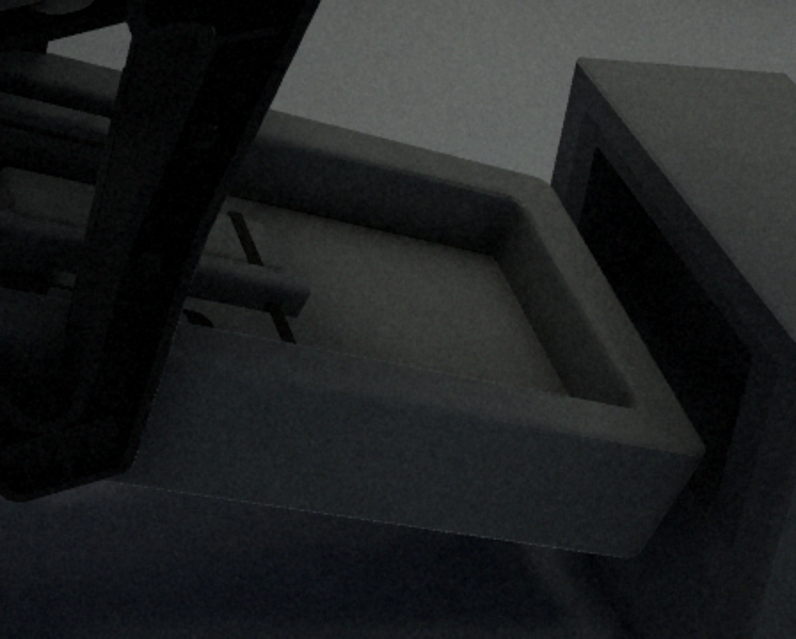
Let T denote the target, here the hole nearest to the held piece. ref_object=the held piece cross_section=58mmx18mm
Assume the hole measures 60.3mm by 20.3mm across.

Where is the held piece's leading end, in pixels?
(594, 360)
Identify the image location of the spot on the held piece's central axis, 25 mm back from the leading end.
(432, 327)
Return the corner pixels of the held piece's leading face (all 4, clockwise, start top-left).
(551, 178), (715, 454), (642, 562), (491, 280)
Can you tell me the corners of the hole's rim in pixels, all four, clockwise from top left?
(596, 144), (753, 356), (714, 504), (567, 275)
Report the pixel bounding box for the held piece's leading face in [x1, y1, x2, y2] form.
[491, 178, 715, 562]
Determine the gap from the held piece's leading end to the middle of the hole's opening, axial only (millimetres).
6
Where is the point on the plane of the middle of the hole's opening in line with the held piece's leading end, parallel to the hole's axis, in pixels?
(633, 361)
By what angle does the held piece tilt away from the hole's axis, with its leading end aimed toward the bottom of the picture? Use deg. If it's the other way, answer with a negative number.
8.2
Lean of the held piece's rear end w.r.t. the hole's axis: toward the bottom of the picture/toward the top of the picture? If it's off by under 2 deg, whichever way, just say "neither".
up
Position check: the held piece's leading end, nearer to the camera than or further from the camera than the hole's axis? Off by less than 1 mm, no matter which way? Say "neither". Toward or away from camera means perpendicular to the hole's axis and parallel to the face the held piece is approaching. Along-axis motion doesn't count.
further
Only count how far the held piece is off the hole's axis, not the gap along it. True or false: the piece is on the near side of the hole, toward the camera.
False
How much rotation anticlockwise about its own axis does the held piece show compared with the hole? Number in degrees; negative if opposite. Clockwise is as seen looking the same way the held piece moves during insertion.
-9.4
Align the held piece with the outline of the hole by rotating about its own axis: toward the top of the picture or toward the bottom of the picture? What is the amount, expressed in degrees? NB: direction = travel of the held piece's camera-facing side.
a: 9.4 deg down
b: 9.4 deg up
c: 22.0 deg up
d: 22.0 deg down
b
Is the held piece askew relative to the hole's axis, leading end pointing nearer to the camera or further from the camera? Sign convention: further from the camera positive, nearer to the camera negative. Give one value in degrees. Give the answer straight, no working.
13.9
